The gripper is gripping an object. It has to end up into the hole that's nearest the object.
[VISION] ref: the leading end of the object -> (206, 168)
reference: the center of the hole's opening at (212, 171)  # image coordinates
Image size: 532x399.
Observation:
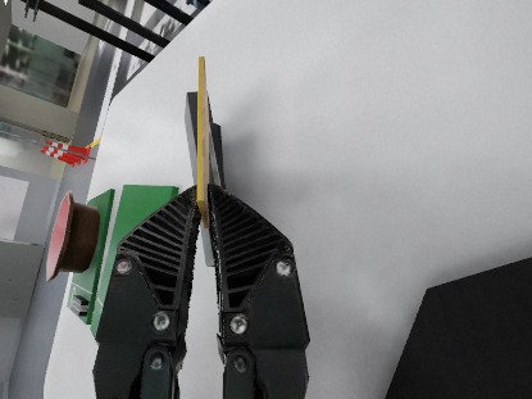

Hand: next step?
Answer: Tilt the object's rear end 9° right and 5° to the far side, pivoting on its leading end. Twist it 9° counterclockwise, as seen from its rear end. Move the object 4 mm right and 2 mm to the far side. Then slide it straight in.
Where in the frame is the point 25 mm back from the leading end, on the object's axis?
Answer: (204, 149)
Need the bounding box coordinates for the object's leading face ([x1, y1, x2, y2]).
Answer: [204, 116, 209, 228]
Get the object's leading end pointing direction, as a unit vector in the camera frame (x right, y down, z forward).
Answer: [0.08, 0.33, 0.94]
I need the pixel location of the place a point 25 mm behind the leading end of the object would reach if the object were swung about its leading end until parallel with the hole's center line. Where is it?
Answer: (212, 147)
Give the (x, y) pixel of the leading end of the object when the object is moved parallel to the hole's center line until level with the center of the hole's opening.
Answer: (205, 172)
